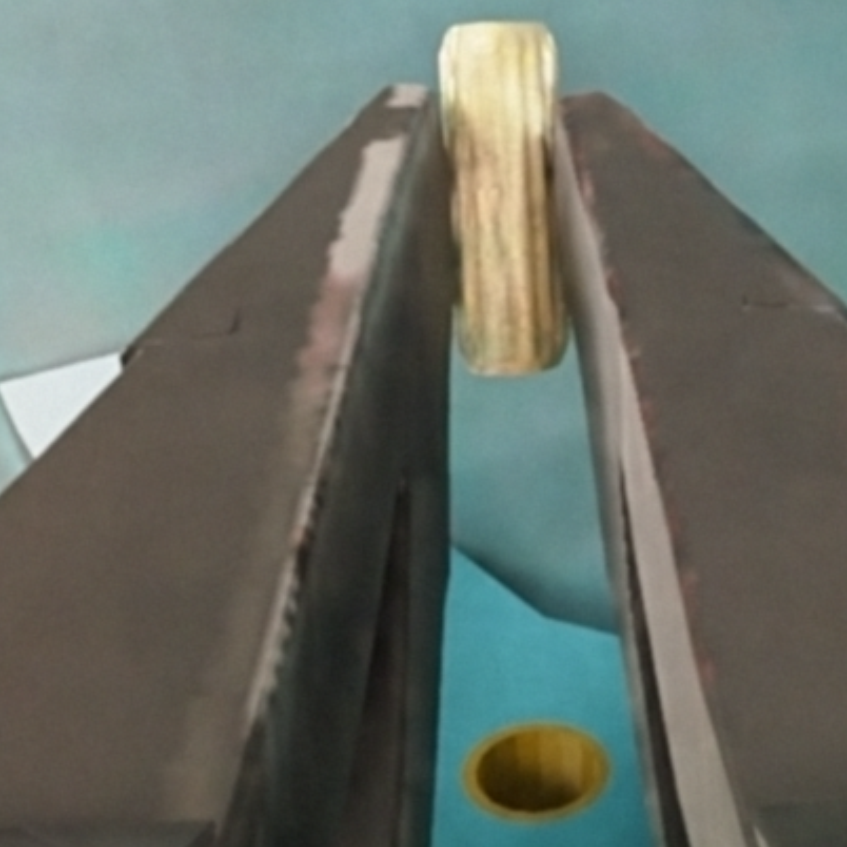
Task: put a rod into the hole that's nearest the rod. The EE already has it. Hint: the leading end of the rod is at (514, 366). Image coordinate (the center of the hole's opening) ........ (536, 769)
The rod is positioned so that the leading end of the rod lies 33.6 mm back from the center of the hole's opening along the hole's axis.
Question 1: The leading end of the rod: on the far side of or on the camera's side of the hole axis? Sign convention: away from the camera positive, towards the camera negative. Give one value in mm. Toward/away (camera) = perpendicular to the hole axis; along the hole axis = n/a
0
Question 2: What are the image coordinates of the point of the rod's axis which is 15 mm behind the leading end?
(503, 151)
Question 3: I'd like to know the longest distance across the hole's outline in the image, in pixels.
121
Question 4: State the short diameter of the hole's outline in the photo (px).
81
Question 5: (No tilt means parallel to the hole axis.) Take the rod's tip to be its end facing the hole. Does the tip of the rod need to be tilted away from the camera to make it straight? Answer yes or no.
yes
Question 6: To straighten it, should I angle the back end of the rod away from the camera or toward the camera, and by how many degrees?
Toward the camera, 13.6 degrees
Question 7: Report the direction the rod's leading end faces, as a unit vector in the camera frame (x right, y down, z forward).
[0.05, 1.00, 0.06]
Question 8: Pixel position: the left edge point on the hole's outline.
(474, 774)
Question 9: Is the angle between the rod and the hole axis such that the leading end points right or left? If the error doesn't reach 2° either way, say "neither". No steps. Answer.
neither
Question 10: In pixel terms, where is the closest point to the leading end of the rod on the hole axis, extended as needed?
(510, 366)
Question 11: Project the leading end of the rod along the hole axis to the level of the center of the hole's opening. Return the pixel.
(540, 770)
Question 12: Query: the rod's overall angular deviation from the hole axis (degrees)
13.6
